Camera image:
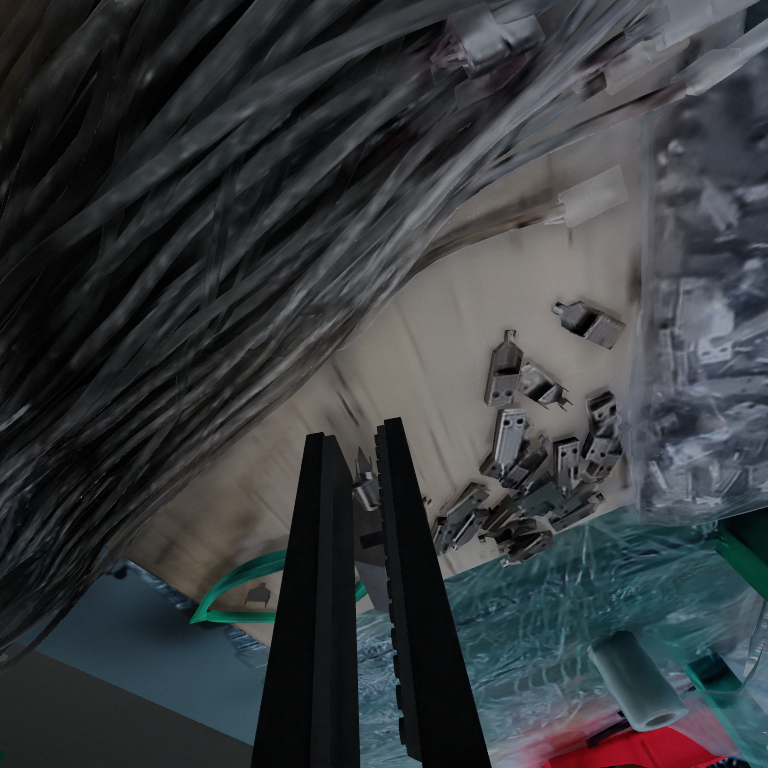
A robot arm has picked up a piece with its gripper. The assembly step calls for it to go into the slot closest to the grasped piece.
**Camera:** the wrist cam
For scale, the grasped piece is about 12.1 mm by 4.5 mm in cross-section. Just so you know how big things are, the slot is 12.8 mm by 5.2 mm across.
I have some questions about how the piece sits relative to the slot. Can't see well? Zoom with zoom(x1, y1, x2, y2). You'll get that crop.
zoom(280, 360, 520, 600)
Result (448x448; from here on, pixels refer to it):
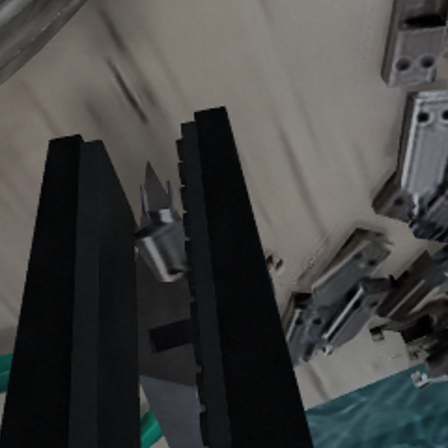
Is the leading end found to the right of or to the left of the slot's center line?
right
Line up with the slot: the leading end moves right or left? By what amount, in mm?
5 mm left
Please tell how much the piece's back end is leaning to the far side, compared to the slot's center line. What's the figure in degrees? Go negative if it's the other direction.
-20
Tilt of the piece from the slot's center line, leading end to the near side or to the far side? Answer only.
far side
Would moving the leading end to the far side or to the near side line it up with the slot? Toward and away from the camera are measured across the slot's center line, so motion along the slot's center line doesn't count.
near side
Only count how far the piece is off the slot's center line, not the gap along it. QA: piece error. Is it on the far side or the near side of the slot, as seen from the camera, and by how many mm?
Far side, 5 mm
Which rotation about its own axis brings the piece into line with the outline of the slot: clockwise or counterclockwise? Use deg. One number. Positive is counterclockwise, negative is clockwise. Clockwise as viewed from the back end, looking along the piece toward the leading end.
6
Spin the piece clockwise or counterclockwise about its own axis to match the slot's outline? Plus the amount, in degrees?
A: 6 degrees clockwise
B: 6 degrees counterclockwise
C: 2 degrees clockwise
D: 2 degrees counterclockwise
B
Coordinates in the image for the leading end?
(190, 265)
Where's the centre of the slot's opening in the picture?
(182, 332)
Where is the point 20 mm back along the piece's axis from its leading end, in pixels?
(172, 229)
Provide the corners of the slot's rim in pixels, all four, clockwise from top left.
(147, 330), (211, 311), (217, 334), (151, 354)
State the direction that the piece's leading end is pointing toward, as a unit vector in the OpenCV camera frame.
[0.14, 0.54, 0.83]
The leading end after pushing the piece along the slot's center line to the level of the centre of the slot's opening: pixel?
(202, 302)
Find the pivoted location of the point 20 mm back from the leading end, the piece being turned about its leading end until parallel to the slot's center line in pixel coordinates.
(166, 193)
